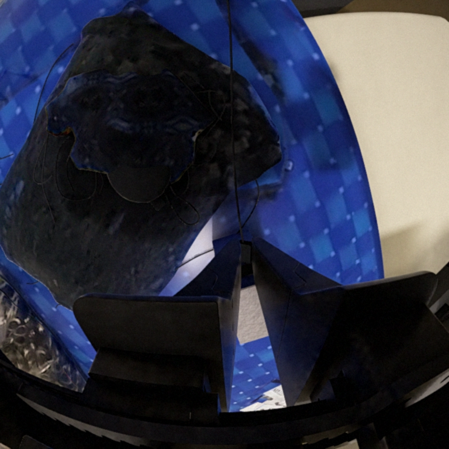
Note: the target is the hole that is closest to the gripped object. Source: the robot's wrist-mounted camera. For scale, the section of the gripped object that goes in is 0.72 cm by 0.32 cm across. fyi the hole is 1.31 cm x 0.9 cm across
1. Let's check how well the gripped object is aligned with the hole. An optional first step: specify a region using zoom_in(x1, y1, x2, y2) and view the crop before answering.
zoom_in(190, 200, 290, 300)
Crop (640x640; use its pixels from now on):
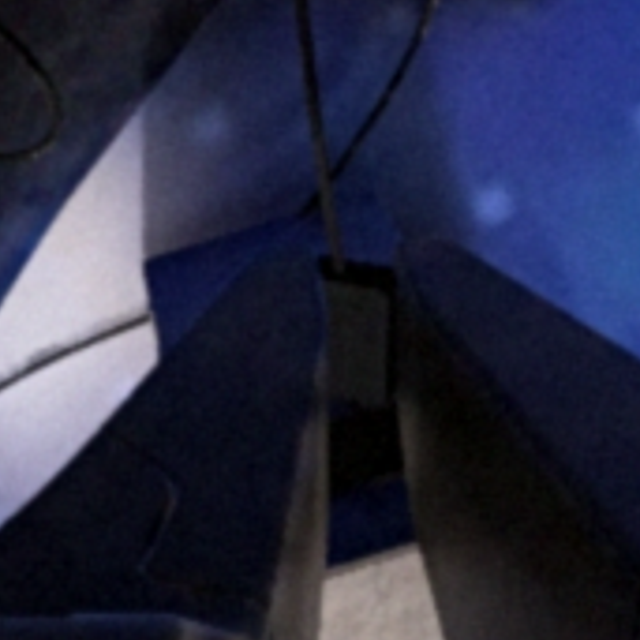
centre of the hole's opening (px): [361, 446]
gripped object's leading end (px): [350, 395]
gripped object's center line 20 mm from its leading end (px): [351, 159]
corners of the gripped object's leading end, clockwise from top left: [315, 375], [400, 393], [386, 416], [300, 397]
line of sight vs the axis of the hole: 56°
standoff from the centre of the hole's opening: 4.7 mm
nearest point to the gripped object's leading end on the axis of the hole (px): [348, 398]
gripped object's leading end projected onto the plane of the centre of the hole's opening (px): [363, 444]
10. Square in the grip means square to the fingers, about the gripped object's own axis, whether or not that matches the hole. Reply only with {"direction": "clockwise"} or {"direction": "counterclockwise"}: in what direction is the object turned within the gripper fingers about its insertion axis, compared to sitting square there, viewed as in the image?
{"direction": "clockwise"}
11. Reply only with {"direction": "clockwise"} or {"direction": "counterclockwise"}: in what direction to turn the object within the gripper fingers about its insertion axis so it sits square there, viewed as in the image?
{"direction": "counterclockwise"}
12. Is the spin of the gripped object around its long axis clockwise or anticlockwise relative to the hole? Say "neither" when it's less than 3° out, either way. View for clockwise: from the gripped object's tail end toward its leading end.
clockwise
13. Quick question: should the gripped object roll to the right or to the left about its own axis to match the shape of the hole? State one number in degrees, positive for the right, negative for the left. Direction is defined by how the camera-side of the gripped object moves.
33
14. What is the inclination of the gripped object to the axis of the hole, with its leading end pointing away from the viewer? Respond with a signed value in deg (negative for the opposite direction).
4
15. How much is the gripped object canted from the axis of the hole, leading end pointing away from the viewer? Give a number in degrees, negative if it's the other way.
4
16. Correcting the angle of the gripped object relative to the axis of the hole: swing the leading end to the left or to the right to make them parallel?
right
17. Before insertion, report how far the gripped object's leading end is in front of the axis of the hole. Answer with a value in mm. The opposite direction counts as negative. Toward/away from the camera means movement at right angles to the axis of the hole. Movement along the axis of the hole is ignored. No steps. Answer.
-0.2
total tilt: 13°
